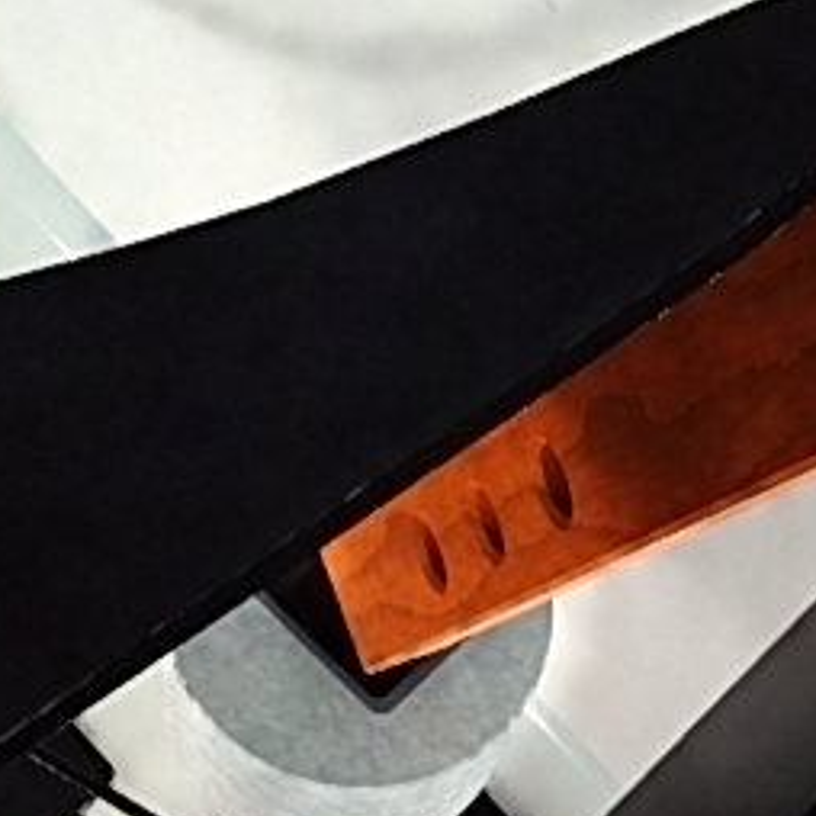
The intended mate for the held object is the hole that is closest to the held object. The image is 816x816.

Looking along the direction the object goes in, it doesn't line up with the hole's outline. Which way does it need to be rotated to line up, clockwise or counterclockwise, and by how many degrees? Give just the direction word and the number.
counterclockwise 23
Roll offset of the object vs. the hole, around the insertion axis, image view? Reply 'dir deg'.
cw 23
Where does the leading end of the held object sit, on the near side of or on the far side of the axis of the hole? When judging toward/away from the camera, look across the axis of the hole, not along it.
near side
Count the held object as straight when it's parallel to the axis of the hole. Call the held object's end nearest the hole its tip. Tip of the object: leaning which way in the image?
Left
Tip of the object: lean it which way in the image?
Right
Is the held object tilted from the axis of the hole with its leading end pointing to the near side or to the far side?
far side
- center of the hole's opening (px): x=360, y=600
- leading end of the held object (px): x=380, y=597
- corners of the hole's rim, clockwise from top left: x=252, y=580, x=343, y=499, x=466, y=619, x=377, y=703
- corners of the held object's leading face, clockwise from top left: x=316, y=546, x=395, y=519, x=443, y=647, x=364, y=676
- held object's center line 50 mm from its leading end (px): x=497, y=527
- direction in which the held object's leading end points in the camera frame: [-0.28, 0.15, 0.95]
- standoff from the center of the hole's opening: 8.3 mm
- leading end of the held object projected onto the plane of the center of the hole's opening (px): x=374, y=619
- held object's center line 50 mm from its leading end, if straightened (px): x=425, y=429
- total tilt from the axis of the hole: 14°
